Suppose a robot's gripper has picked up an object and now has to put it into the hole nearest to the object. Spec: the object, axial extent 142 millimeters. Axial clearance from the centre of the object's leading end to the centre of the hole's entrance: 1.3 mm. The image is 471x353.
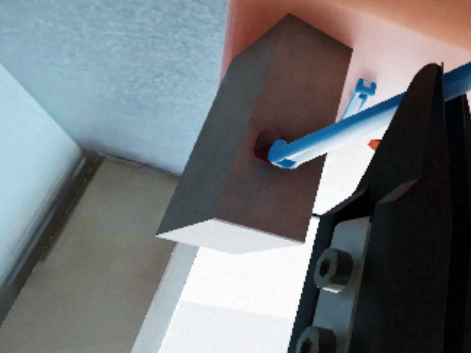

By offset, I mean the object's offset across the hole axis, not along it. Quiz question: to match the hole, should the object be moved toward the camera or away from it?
Toward it

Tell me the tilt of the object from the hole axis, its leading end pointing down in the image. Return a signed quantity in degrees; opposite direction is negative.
3

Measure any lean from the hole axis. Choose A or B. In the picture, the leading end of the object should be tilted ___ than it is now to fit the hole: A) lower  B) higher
B
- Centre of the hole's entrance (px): (269,146)
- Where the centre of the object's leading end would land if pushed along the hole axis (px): (277,158)
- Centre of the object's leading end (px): (279,157)
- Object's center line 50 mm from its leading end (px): (390,98)

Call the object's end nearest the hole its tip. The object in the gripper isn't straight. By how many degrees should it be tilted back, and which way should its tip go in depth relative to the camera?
6°, tip away from the camera
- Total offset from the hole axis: 4 mm
